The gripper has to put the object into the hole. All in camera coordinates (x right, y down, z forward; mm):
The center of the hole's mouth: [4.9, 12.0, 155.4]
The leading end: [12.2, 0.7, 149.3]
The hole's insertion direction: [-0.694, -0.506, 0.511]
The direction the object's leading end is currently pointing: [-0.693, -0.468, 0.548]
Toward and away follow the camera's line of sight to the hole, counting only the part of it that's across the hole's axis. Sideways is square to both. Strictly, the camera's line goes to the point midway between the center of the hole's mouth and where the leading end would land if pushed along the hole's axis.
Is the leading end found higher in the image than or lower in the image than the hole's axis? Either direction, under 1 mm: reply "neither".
Higher
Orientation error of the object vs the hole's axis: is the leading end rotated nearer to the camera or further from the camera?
Further
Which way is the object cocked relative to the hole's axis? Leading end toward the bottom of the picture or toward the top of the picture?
Down
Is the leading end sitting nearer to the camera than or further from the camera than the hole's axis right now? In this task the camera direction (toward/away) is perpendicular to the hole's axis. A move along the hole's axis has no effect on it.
Nearer
